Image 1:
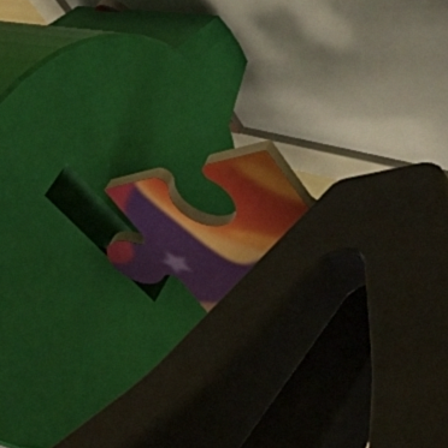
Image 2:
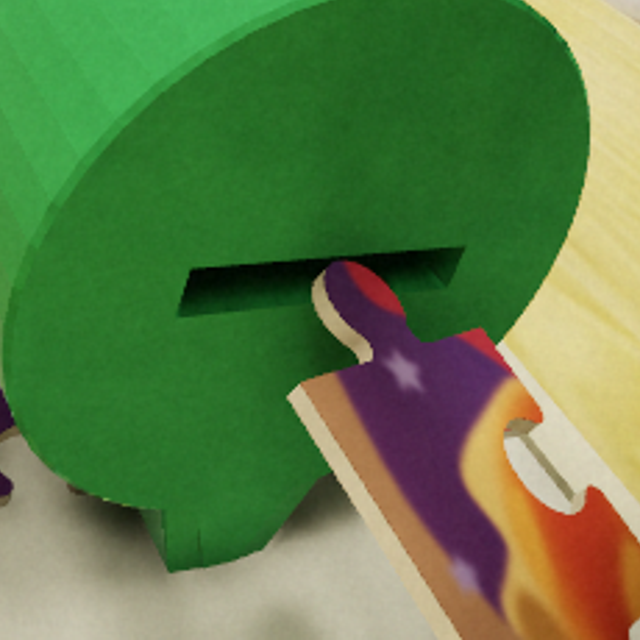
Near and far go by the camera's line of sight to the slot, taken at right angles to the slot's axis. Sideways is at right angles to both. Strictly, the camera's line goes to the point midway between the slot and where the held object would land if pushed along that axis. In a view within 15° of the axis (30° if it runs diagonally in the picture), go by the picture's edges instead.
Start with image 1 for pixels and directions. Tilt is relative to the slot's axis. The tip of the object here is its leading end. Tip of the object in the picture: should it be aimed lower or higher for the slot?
higher
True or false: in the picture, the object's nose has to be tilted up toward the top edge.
True
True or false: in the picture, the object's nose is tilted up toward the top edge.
False
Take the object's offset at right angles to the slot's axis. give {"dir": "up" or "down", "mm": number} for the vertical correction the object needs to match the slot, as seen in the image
{"dir": "up", "mm": 3.3}
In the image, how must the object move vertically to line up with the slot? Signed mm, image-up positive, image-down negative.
+3.3 mm
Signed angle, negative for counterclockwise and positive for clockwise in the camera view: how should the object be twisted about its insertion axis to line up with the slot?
-11°
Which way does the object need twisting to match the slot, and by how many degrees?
Counterclockwise, 11°
